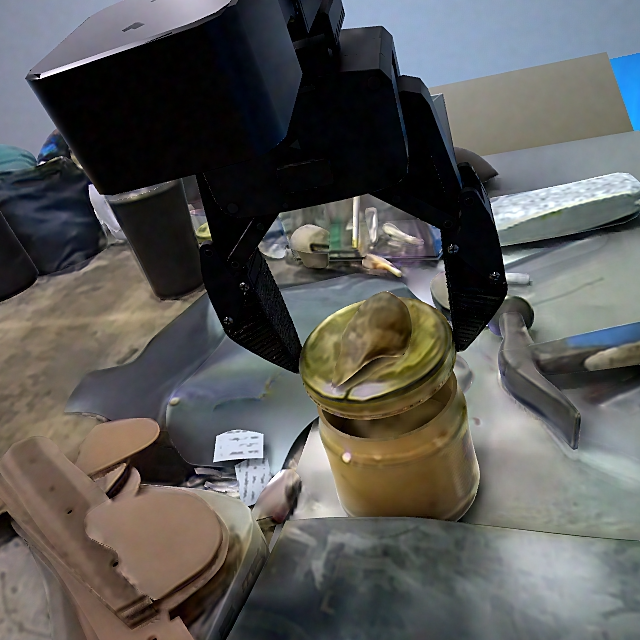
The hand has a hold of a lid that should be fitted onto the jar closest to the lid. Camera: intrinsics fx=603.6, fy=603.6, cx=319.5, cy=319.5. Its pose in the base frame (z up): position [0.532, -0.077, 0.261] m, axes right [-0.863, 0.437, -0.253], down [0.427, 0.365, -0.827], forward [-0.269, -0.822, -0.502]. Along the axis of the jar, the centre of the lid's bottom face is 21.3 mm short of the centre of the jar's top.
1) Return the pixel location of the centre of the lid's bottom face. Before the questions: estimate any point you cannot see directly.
[377, 359]
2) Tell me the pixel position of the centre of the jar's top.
[385, 390]
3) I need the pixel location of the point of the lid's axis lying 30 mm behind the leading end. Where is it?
[364, 317]
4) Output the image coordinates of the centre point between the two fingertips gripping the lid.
[383, 375]
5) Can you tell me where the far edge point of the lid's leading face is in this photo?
[365, 313]
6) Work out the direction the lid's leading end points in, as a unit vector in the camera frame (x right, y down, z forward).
[0.27, 0.75, 0.60]
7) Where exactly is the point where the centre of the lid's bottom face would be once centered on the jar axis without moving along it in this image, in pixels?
[377, 359]
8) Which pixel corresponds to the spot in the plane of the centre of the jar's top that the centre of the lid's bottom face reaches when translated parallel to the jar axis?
[385, 389]
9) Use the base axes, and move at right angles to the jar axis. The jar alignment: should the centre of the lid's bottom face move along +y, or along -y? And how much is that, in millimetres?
0 mm
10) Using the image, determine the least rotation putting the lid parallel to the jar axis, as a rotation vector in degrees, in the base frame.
[6, -4, 0]
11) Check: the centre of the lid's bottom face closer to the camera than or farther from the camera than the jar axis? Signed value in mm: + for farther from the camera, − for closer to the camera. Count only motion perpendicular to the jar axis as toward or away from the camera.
0
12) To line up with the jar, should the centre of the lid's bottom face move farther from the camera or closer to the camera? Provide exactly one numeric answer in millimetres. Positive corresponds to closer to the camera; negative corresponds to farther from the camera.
0
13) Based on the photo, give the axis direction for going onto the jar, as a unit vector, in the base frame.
[0.00, 0.00, -1.00]
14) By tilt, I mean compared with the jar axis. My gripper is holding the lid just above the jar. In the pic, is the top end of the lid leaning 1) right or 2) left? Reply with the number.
2
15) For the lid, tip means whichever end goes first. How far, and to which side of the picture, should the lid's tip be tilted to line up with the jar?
2° to the left
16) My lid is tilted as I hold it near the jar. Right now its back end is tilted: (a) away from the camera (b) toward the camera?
b
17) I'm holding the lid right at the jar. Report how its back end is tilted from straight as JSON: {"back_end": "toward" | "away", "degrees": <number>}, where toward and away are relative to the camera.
{"back_end": "toward", "degrees": 7}
